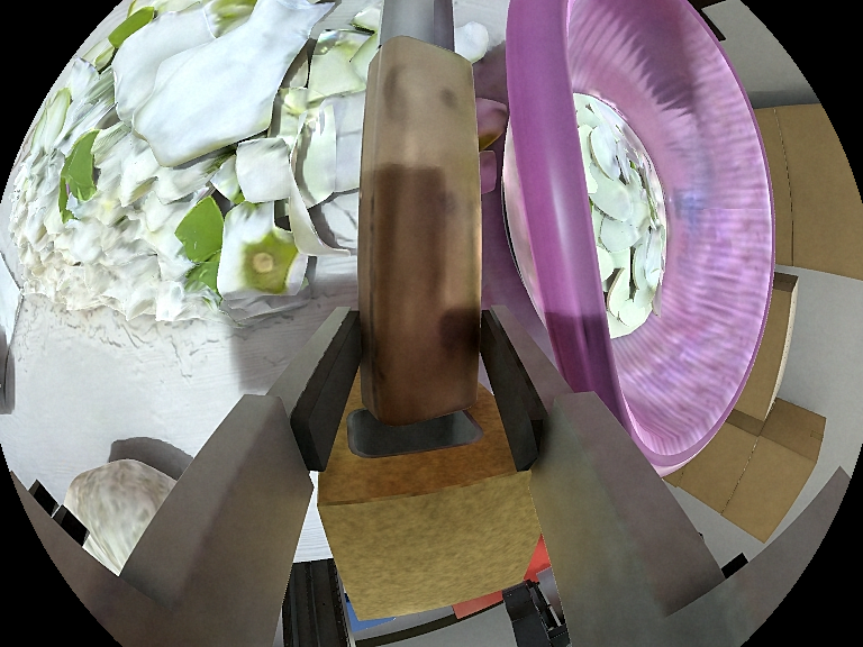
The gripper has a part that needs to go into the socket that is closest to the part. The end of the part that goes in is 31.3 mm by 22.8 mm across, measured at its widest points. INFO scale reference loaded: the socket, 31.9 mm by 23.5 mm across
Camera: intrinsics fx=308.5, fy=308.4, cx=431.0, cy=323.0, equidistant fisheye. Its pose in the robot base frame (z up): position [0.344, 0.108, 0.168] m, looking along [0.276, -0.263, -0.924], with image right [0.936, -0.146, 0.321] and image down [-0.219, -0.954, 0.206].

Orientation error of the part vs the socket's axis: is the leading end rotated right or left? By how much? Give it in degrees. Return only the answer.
0°

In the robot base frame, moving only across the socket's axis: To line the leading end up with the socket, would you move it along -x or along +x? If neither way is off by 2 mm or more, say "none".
-x

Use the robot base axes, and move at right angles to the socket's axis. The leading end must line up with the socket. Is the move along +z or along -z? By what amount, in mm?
+z, 9 mm

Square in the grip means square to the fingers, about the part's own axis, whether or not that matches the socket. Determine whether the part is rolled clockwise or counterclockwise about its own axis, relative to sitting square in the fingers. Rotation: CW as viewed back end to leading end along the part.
counterclockwise

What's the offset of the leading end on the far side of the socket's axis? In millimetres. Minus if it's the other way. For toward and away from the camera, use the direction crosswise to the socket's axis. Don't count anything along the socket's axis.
+9

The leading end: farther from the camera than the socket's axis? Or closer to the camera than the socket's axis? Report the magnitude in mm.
farther, 9 mm

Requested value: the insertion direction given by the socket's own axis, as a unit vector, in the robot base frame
[-0.16, -0.99, 0.00]

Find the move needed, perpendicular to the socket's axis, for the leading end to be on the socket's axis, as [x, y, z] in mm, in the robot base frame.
[-4.3, 0.7, 8.6]

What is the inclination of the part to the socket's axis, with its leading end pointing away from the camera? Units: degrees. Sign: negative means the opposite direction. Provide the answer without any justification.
-3

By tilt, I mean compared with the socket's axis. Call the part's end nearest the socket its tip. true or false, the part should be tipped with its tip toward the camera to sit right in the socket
false

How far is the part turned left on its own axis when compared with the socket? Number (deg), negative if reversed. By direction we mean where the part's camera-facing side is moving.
-15

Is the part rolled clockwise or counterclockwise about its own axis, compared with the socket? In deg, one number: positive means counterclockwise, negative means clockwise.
+15
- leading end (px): (418,405)
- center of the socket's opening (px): (412,425)
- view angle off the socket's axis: 59°
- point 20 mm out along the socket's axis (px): (411,355)
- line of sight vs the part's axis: 66°
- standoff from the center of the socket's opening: 1 mm
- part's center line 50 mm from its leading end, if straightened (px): (418,229)
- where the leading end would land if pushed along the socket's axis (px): (418,408)
